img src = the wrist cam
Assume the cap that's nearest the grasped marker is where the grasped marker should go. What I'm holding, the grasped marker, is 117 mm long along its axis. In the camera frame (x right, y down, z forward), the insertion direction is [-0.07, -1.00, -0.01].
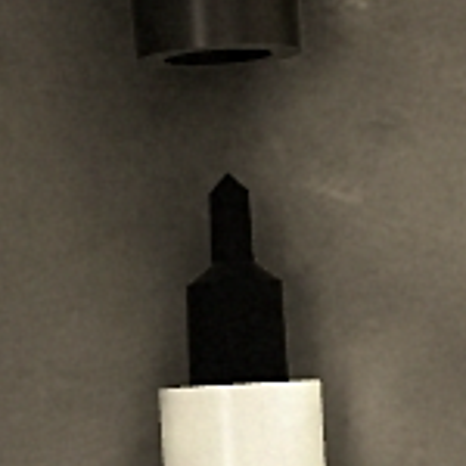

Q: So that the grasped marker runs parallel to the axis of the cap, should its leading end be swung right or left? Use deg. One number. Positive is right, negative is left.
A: -1.1
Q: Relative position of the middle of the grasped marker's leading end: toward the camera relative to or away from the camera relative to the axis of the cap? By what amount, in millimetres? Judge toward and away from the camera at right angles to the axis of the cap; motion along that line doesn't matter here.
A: Can't tell exactly from this view: probably between 1 mm toward and 9 mm away. I'd look again from closer, or from another side.
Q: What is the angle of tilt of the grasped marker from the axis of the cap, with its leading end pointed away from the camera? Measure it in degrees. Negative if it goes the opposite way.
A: +3.4
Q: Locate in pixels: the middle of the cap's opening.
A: (219, 57)
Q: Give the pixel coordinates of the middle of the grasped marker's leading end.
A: (227, 171)
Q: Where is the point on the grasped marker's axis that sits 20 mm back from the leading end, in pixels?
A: (239, 374)
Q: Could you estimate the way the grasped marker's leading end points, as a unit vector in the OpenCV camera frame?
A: [-0.06, -1.00, 0.05]
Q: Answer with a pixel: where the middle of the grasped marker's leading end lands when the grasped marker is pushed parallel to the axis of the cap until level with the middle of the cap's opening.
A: (219, 62)
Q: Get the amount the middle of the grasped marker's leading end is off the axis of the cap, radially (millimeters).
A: 4 mm
